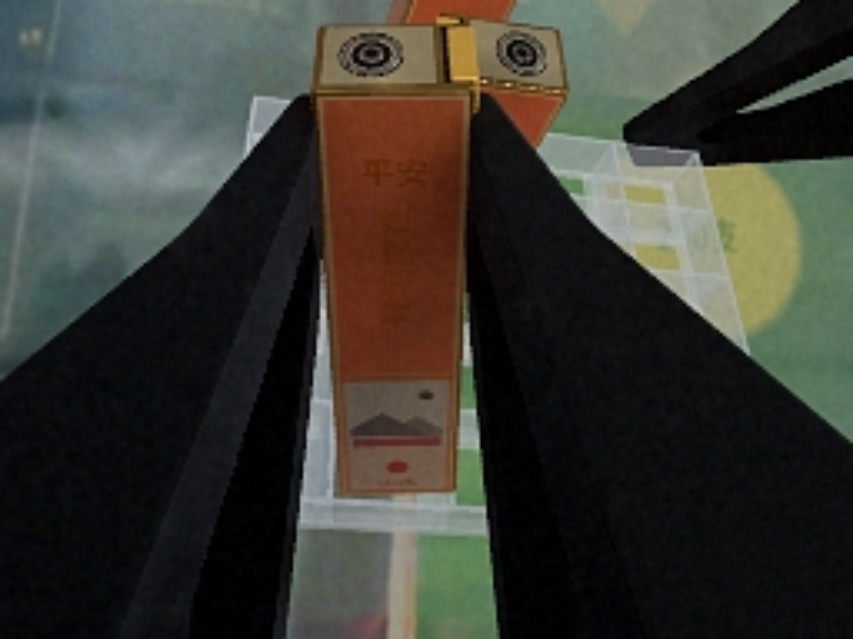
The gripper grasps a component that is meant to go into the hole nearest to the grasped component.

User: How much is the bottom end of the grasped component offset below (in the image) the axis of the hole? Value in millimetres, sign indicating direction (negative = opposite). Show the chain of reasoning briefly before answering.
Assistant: Lower end at x=397, y=457, hole at x=392, y=453
Gap along the axis ≈ 5.2 mm
Pushed straight in, it lands at x=390, y=467
Its miss has a component of 14.9 px down in the image
Scale that way ≈ 7.15 px/mm
Offset = 14.9 / 7.15 = 2.1 mm
Final answer: 2.1

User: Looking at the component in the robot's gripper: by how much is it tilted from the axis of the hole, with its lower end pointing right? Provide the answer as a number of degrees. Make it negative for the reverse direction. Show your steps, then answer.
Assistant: Lower end at x=397, y=457
50 mm back along its center line: x=395, y=241
If it were straight, that would be at x=490, y=324
The difference has a component of 89.0 px left
At about 7.94 px/mm, that's 89.0 / 7.94 = 11.2 mm
Its rear end leans asin(11.2 / 50) = 13° that way, so its lower end points right
Final answer: 13

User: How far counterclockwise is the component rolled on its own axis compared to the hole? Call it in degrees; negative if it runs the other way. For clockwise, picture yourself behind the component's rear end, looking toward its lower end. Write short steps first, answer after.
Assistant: Across its lower end, its midline runs from x=340, y=458 to x=454, y=455
Matched to the hole, that would run from x=340, y=459 to x=454, y=455
So it's rolled about 1° clockwise
Final answer: -1

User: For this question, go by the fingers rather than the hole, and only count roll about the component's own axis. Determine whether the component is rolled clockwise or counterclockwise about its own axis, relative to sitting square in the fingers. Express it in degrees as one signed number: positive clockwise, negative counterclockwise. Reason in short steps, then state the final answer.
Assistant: Across its lower end, its midline runs from x=340, y=458 to x=454, y=455
Square in the fingers, that would run from x=340, y=458 to x=454, y=456
So it's rolled about 1° counterclockwise
Final answer: -1

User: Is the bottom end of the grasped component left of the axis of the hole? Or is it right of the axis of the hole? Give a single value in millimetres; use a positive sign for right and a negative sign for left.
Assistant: -0.3

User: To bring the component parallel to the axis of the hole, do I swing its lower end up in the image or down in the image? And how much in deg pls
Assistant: 12 degrees up

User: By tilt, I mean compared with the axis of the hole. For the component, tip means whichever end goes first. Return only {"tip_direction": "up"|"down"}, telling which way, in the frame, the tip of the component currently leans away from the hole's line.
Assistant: {"tip_direction": "down"}

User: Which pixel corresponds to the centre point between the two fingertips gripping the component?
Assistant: x=394, y=133

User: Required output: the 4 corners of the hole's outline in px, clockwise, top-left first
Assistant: x=337, y=404, x=447, y=412, x=450, y=504, x=332, y=497

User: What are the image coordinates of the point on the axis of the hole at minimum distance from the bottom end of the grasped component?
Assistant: x=399, y=442
